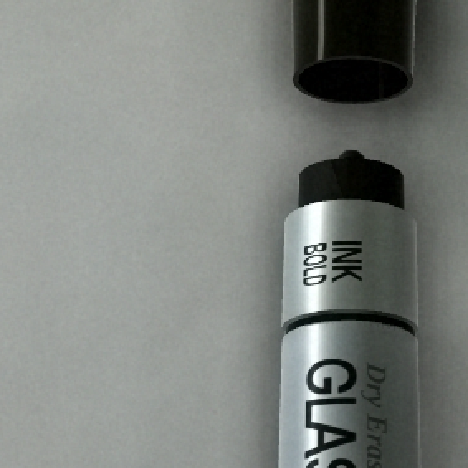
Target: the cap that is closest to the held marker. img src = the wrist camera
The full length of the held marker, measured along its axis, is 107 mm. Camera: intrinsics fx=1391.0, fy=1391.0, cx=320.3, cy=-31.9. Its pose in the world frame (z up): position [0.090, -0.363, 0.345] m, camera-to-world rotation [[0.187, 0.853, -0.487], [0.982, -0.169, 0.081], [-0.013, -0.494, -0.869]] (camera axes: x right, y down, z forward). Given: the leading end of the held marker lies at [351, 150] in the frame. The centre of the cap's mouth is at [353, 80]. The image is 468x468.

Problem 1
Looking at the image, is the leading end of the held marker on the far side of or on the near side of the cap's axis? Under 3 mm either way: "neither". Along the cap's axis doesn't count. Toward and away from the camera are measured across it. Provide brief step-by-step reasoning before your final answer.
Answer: Leading end at [351, 150], cap at [353, 80]
Gap along the axis ≈ 11.6 mm
Pushed straight in, it lands at [351, 66]
Its miss has a component of 14.3 px to the near side
Scale that way ≈ 3.02 px/mm
Offset = 14.3 / 3.02 = 4.7 mm
Answer: Near side
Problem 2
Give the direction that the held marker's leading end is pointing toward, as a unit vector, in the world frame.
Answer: [-0.98, 0.20, -0.03]
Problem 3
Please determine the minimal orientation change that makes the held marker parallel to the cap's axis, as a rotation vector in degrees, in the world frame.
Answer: [1, 3, 0]
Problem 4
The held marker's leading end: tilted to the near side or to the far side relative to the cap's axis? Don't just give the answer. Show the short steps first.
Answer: Leading end at [351, 150]
30 mm back along its center line: [350, 390]
If it were straight, that would be at [350, 394]
The difference has a component of 3.0 px to the near side
At about 1.68 px/mm, that's 3.0 / 1.68 = 1.8 mm
Its back end leans asin(1.8 / 30) = 3° that way, so its leading end points to the far side
Answer: Far side
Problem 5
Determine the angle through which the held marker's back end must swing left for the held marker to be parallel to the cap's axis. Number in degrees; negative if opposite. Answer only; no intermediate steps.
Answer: 0
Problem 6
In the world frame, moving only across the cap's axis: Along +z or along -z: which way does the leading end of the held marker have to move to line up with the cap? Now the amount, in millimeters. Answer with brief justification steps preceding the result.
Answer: Move right ≈ 0.2 mm, along [0.20, 0.98, 0.00]
Move to the far side ≈ 4.8 mm, along [-0.03, 0.01, -1.00]
z: 0.2 × 0.0 + 4.8 × -1.0 = -4.8 mm
Answer: -z, 4.8 mm
